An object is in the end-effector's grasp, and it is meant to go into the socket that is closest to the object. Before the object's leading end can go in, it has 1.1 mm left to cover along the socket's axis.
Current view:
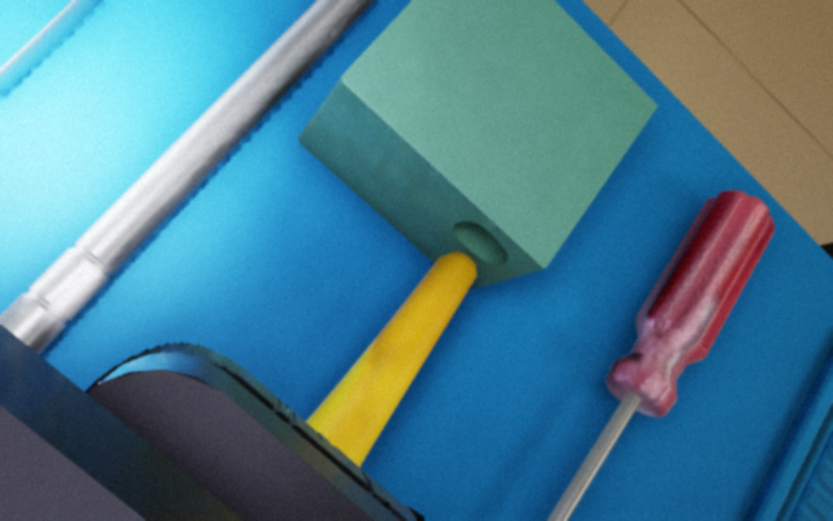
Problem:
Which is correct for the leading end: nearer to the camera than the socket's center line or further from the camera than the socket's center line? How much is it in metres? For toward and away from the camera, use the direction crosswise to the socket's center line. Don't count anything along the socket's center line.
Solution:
Further, 0.0081 m
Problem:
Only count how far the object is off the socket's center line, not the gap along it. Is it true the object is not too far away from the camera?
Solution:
No
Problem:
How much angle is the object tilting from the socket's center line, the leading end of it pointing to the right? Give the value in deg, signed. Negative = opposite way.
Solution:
0
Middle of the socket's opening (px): [480, 242]
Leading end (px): [463, 260]
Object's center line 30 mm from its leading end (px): [363, 394]
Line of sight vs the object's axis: 66°
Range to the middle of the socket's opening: 12.9 cm
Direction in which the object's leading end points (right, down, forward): [0.57, -0.73, 0.37]
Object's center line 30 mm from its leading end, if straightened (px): [363, 395]
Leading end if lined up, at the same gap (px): [476, 247]
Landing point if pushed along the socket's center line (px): [466, 256]
